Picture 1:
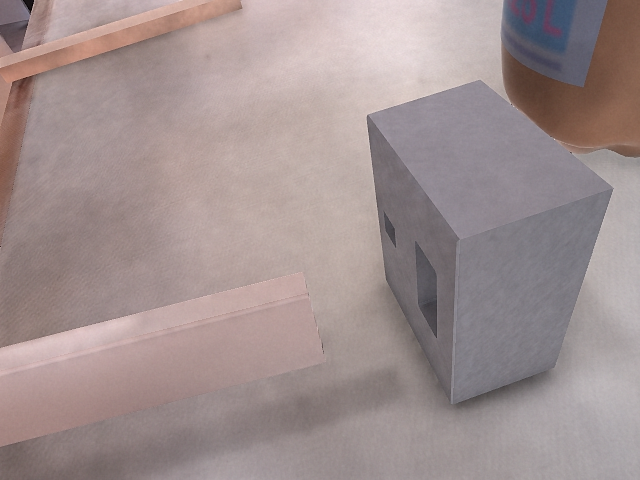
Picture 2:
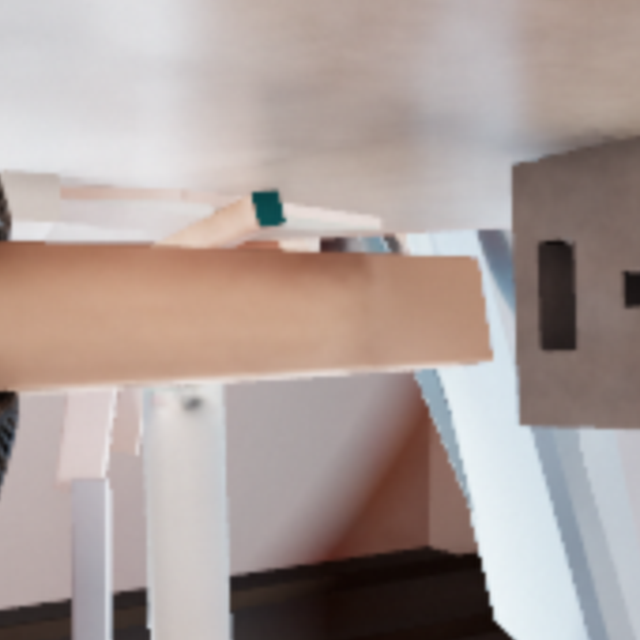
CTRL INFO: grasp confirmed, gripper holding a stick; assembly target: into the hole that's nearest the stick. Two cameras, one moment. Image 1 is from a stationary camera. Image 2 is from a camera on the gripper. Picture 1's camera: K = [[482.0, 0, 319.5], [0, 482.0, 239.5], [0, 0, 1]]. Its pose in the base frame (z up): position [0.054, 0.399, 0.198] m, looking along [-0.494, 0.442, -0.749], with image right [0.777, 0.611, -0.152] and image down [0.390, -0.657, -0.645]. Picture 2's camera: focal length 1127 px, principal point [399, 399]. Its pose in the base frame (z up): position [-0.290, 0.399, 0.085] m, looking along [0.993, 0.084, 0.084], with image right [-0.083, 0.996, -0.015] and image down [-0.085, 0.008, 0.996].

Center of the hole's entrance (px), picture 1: [426, 291]
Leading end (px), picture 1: [314, 318]
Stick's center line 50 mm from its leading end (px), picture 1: [134, 364]
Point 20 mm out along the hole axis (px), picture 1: [360, 314]
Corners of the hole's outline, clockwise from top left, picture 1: [414, 238], [436, 273], [437, 339], [418, 305]
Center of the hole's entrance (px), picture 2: [556, 295]
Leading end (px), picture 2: [472, 311]
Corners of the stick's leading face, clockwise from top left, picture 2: [450, 264], [479, 255], [494, 361], [465, 367]
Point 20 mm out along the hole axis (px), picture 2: [505, 294]
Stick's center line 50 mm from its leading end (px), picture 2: [323, 314]
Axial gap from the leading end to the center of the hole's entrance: 32 mm
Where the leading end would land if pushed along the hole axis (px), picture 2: [557, 312]
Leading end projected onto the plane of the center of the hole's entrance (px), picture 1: [425, 280]
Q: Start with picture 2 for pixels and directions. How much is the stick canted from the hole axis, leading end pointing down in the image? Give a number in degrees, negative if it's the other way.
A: -1.0
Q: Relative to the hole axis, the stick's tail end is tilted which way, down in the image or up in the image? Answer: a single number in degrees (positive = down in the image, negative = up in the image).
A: 1.0
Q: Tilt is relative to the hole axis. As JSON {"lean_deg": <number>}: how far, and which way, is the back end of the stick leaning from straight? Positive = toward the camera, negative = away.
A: {"lean_deg": 4.7}
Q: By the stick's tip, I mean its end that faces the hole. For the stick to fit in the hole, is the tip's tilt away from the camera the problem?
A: Yes
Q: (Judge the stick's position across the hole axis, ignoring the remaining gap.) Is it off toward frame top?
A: No
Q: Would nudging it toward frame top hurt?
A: No
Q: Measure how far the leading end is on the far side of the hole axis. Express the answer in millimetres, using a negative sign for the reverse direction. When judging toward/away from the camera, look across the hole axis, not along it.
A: -1
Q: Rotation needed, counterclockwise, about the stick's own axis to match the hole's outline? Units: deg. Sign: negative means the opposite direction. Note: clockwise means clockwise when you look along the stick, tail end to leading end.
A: -7.4
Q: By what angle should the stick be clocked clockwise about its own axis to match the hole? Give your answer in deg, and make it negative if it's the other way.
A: 7.4
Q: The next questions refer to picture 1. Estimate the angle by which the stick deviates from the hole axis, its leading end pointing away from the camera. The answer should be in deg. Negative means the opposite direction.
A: -1.7
